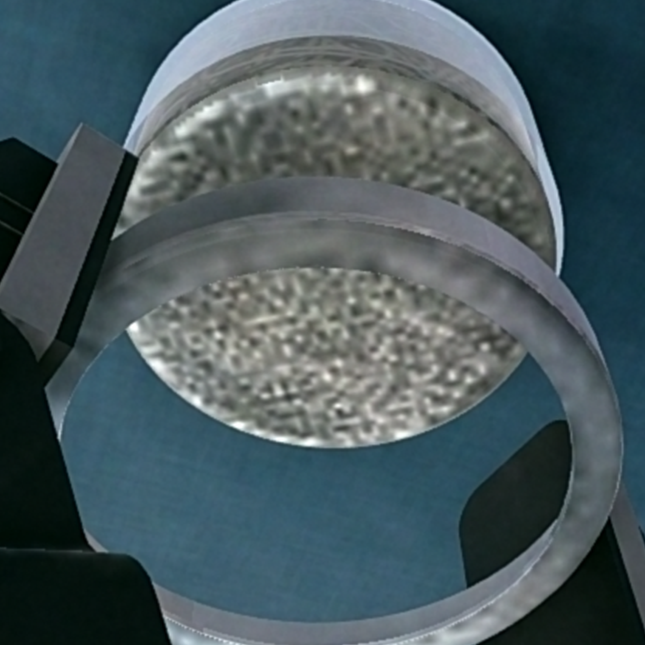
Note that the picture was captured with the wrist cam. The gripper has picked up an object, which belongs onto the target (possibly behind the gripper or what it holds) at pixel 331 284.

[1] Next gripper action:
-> Shift the object 3.9 mm toward the viewer. Then slide it straight on.

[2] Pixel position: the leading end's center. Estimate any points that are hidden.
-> (316, 437)

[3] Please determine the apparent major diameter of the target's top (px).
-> 451 px

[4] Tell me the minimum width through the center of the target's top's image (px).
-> 380 px

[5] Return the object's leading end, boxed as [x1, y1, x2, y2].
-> [23, 176, 607, 627]

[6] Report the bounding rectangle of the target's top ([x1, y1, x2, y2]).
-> [107, 69, 554, 452]

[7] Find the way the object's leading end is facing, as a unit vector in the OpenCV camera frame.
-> [-0.01, -0.58, 0.81]

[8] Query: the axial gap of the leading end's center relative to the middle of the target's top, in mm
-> 24.5 mm

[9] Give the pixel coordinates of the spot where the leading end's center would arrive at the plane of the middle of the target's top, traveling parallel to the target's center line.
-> (322, 310)
